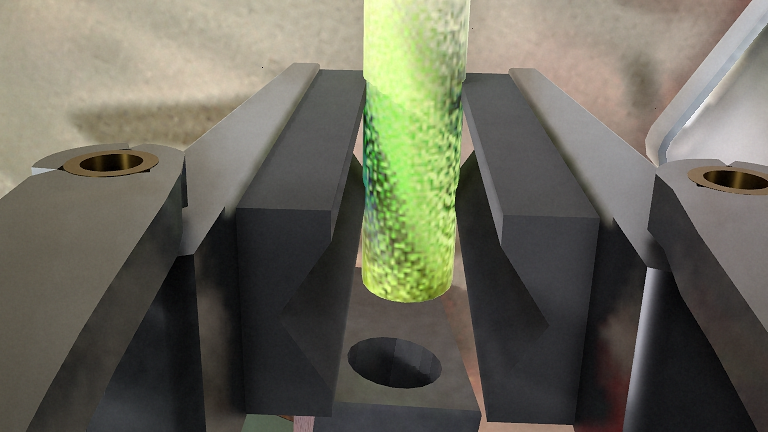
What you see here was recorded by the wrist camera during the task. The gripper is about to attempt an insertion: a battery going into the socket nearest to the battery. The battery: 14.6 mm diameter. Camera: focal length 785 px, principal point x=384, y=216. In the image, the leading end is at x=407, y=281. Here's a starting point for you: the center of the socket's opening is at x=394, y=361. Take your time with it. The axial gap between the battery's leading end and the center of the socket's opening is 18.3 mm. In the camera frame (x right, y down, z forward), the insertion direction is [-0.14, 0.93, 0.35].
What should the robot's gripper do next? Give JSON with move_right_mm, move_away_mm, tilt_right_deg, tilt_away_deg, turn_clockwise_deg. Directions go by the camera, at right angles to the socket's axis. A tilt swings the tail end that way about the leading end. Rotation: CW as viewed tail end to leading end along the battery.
{"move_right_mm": 0.2, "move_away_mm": 5.5, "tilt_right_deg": 7, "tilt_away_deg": 5, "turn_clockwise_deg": 0}
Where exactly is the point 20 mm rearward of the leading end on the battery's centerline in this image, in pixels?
x=411, y=166
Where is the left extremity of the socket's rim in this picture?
x=347, y=353
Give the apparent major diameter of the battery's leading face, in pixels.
91 px
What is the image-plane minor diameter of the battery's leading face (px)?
45 px
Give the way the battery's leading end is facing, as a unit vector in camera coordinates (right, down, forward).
[-0.02, 0.91, 0.42]
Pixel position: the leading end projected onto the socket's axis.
x=410, y=268
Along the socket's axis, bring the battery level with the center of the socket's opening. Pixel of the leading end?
x=390, y=377
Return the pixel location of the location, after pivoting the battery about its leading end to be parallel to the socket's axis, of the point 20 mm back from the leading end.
x=426, y=165
